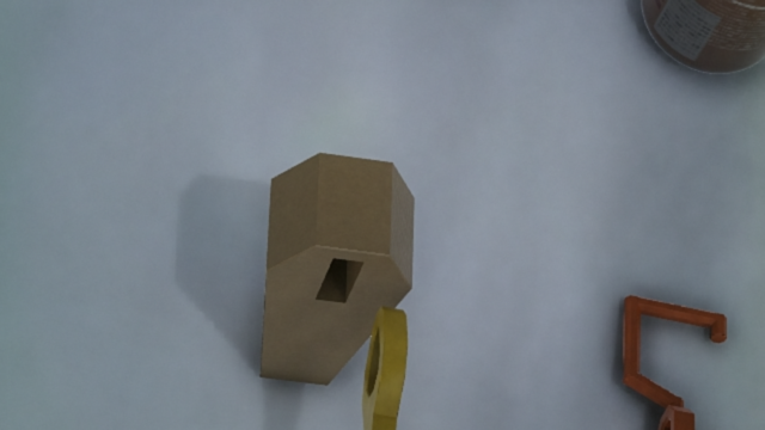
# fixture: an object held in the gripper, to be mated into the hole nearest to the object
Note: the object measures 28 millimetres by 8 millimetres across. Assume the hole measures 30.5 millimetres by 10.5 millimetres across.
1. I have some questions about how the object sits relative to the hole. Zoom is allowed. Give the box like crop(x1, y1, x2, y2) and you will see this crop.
crop(310, 200, 530, 420)
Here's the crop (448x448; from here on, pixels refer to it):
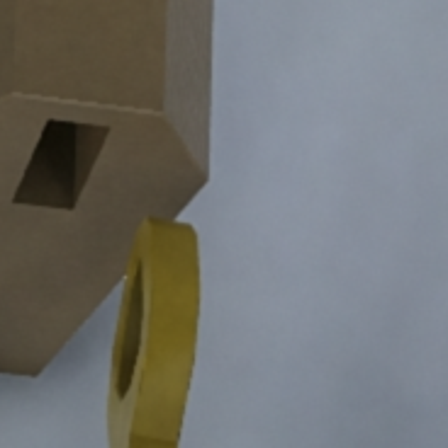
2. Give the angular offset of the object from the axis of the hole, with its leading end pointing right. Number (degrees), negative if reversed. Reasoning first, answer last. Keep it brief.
Leading end at x=164, y=227
30 mm back along its center line: x=149, y=393
If it were straight, that would be at x=159, y=392
The difference has a component of 10.0 px left
At about 6.2 px/mm, that's 10.0 / 6.2 = 1.6 mm
Its rear end leans asin(1.6 / 30) = 3° that way, so its leading end points right
=> 3
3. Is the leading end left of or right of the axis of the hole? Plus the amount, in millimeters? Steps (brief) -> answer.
Leading end at x=164, y=227, hole at x=60, y=165
Gap along the axis ≈ 9.8 mm
Pushed straight in, it lands at x=166, y=174
Its miss has a component of 105.6 px right
Scale that way ≈ 6.08 px/mm
Offset = 105.6 / 6.08 = 17.4 mm
=> right, 17.4 mm
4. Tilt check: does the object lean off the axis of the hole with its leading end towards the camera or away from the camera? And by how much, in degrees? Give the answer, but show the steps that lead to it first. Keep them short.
If it were straight, the object would be seen about 63° from end-on
It's seen about 64° from end-on
Its rear end leans 64 - 63 = 1° away from the camera, so its leading end points towards the camera
=> towards, 1 degree
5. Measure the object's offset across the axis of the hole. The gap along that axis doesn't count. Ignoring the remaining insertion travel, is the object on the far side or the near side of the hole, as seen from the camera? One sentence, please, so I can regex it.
It is on the far side.
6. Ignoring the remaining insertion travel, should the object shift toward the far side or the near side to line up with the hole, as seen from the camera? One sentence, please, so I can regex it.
It should shift toward the near side.
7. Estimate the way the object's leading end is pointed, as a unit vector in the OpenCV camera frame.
[0.08, -0.88, 0.47]
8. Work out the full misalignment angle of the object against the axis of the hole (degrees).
3 degrees
